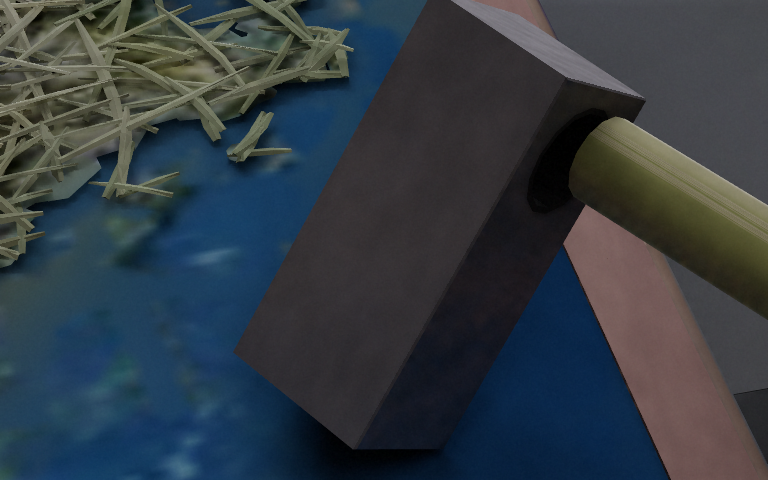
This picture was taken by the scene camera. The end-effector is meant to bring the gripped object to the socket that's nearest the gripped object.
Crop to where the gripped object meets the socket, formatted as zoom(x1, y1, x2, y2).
zoom(408, 0, 768, 360)
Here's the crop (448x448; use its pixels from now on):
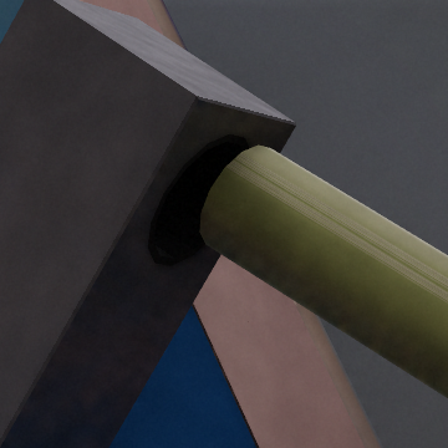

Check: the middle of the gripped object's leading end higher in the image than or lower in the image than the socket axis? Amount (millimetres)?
higher, 4.6 mm

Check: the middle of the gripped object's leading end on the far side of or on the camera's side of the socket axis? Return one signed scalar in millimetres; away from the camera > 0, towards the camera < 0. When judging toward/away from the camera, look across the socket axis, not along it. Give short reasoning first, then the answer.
Leading end at (238, 196), socket at (200, 200)
Gap along the axis ≈ 3.9 mm
Pushed straight in, it lands at (222, 185)
Its miss has a component of 10.3 px away from the camera
Scale that way ≈ 2.37 px/mm
Offset = 10.3 / 2.37 = 4.3 mm
Final answer: 4.3

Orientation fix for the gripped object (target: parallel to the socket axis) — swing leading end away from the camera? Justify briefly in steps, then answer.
If it were straight, the gripped object would be seen about 64° from end-on
It's seen about 62° from end-on
Its back end leans 64 - 62 = 2° towards the camera, so its leading end points away from the camera
Final answer: no
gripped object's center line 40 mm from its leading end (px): (405, 300)
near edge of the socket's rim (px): (174, 183)
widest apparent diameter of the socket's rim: 135 px
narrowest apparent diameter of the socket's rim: 59 px
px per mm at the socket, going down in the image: 5.4
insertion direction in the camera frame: [-0.70, -0.52, 0.48]
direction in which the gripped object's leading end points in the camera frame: [-0.70, -0.48, 0.52]
